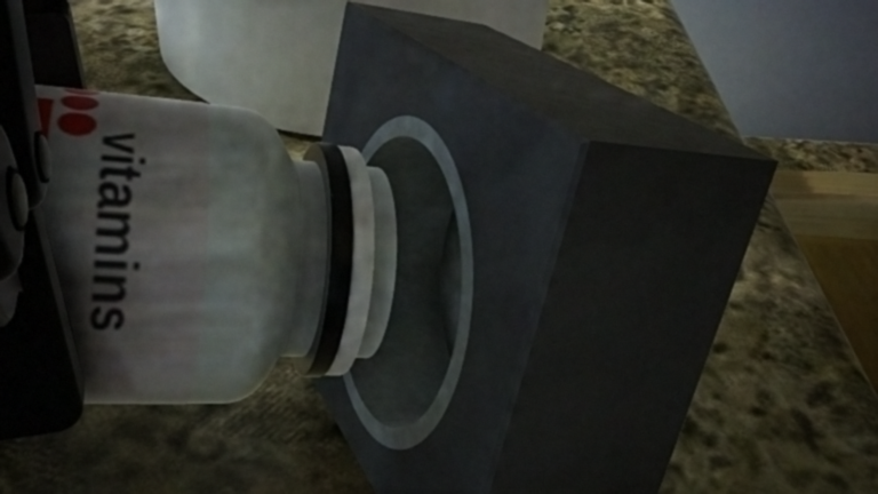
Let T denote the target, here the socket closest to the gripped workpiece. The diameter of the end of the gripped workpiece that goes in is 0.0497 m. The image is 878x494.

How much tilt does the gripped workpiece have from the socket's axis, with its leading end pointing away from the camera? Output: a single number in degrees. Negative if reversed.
-8
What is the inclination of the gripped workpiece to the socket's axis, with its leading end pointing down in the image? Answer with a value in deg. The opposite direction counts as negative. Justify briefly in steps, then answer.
Leading end at [369, 262]
50 mm back along its center line: [68, 245]
If it were straight, that would be at [69, 252]
The difference has a component of 7.4 px up in the image
At about 6.36 px/mm, that's 7.4 / 6.36 = 1.2 mm
Its rear end leans asin(1.2 / 50) = 1° that way, so its leading end points down in the image
So: +1
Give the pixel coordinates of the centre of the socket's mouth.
[391, 281]
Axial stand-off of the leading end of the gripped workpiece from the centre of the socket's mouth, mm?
4.6 mm
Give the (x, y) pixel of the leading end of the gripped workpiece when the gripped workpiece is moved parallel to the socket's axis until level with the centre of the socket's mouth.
[392, 263]
